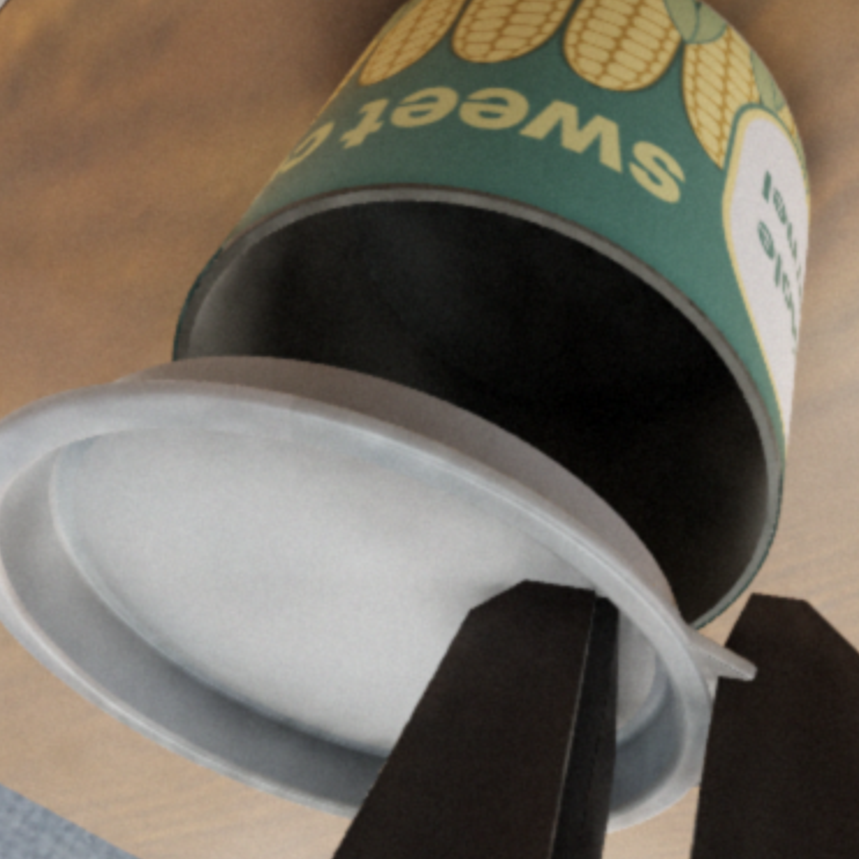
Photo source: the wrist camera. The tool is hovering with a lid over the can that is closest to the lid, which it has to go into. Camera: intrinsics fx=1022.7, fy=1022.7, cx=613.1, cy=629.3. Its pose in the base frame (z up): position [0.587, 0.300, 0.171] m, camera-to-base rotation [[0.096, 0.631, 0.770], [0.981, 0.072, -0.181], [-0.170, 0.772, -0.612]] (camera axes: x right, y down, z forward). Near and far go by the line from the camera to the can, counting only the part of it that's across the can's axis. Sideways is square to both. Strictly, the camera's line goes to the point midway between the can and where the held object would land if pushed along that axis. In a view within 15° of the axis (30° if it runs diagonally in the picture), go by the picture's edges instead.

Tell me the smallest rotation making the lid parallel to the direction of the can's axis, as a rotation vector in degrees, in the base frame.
[-1, -4, 0]
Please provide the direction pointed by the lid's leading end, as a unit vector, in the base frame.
[-0.06, 0.02, -1.00]
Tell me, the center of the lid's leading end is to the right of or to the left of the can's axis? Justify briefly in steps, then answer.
Leading end at (374, 605), can at (476, 477)
Gap along the axis ≈ 20.2 mm
Pushed straight in, it lands at (434, 460)
Its miss has a component of 44.8 px to the left
Scale that way ≈ 9.59 px/mm
Offset = 44.8 / 9.59 = 4.7 mm
Answer: left
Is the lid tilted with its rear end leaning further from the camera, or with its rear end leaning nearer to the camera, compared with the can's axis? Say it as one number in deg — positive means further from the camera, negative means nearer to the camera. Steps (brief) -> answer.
Leading end at (374, 605)
10 mm back along its center line: (339, 695)
If it were straight, that would be at (339, 691)
The difference has a component of 3.8 px further from the camera
At about 5.73 px/mm, that's 3.8 / 5.73 = 0.7 mm
Its rear end leans asin(0.7 / 10) = 4° that way, so its leading end points nearer to the camera
Answer: 4
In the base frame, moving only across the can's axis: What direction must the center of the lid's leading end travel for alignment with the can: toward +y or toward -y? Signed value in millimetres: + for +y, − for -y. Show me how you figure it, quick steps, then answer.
Move to the right ≈ 4.7 mm, along [0.46, 0.89, 0.00]
Move further from the camera ≈ -0.1 mm, along [0.89, -0.46, 0.00]
y: 4.7 × 0.89 + -0.1 × -0.46 = 4.2 mm
Answer: 4.2
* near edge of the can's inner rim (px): (576, 238)
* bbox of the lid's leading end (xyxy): [50, 353, 687, 760]
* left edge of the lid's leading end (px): (50, 485)
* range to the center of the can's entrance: 11.1 cm
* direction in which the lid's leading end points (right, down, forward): [0.19, -0.81, 0.56]
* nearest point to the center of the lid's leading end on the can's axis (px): (422, 622)
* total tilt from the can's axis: 4 degrees
